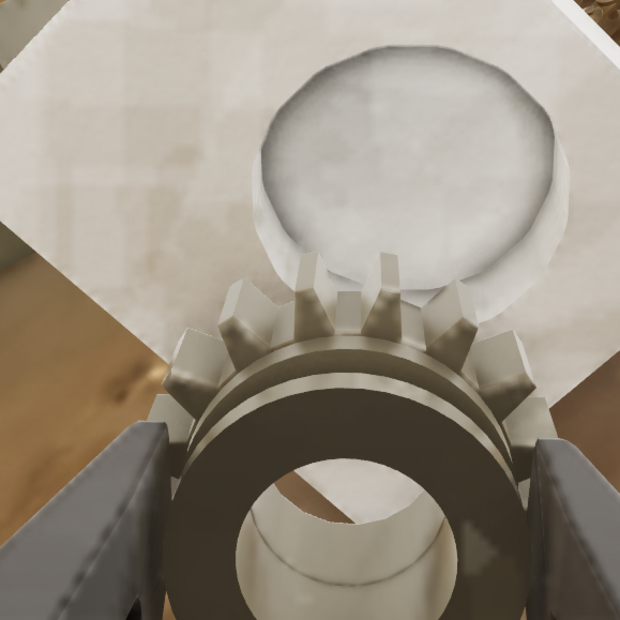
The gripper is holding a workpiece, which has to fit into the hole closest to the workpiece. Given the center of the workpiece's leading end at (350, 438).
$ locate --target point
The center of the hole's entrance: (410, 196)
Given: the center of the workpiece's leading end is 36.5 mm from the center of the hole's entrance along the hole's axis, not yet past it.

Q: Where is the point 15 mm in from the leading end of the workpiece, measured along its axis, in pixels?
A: (347, 517)
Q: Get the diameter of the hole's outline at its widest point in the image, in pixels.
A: 320
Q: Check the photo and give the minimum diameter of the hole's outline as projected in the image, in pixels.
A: 293
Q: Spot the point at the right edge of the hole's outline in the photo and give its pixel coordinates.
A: (570, 193)
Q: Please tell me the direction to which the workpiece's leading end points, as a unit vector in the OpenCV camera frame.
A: [0.03, -0.17, 0.99]
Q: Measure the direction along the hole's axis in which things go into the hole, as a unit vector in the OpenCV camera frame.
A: [0.03, -0.30, 0.95]
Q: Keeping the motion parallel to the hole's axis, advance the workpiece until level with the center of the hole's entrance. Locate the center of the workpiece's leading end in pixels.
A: (354, 270)
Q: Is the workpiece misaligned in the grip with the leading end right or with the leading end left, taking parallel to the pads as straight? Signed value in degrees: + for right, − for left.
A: 0
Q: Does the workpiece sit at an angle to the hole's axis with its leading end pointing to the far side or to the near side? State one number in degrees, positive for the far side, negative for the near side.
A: 8
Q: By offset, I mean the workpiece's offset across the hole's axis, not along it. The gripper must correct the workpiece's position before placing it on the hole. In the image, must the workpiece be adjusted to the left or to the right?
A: To the right
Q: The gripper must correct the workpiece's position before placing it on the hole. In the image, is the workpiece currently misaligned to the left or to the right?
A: To the left
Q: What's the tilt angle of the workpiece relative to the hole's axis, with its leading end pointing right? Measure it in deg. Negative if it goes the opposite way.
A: 0
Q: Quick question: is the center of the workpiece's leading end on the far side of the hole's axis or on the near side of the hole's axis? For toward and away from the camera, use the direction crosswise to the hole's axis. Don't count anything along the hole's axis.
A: Far side
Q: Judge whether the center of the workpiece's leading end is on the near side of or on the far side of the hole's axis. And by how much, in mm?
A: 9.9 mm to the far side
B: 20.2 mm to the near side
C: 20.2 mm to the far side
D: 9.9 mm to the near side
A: A
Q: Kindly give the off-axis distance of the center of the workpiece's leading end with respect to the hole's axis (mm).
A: 12.3
